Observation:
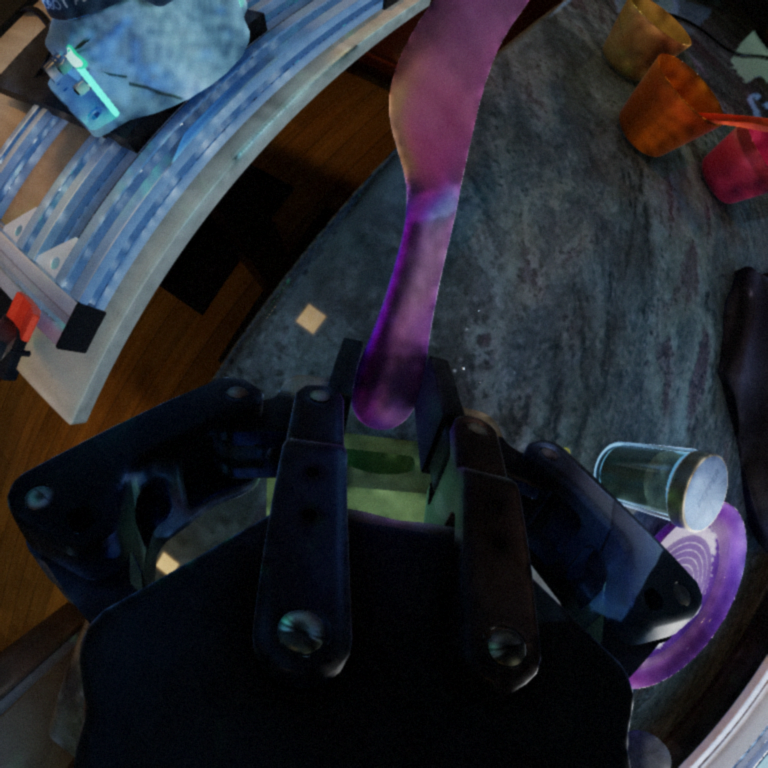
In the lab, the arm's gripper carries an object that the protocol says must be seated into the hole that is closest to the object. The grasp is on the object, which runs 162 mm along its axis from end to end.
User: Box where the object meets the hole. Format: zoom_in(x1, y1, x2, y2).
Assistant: zoom_in(160, 230, 510, 580)
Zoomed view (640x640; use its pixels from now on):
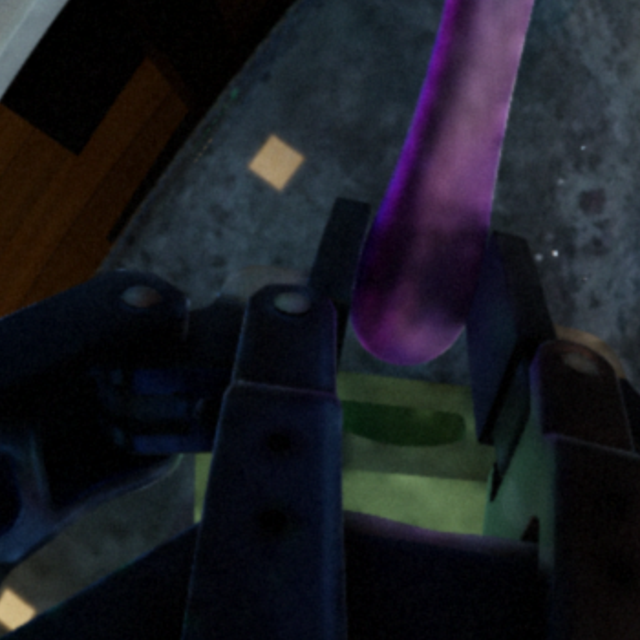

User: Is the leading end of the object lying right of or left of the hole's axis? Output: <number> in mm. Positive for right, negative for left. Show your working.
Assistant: Leading end at [400, 354], hole at [402, 425]
Gap along the axis ≈ 17.0 mm
Pushed straight in, it lands at [385, 416]
Its miss has a component of 19.4 px left
Scale that way ≈ 4.57 px/mm
Offset = 19.4 / 4.57 = 4.2 mm
So: -4.2

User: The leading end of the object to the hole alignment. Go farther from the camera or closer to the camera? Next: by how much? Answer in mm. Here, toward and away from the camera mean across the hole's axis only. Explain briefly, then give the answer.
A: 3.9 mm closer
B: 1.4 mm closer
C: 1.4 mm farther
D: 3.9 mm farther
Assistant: Leading end at [400, 354], hole at [402, 425]
Gap along the axis ≈ 17.0 mm
Pushed straight in, it lands at [385, 416]
Its miss has a component of 4.2 px farther from the camera
Scale that way ≈ 2.91 px/mm
Offset = 4.2 / 2.91 = 1.4 mm
So: B

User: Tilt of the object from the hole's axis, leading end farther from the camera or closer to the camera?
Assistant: farther

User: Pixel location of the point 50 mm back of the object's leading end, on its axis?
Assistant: [453, 140]

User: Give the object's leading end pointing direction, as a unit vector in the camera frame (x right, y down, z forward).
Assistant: [-0.18, 0.77, 0.62]

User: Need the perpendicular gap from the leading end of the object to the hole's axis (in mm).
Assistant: 4.5 mm
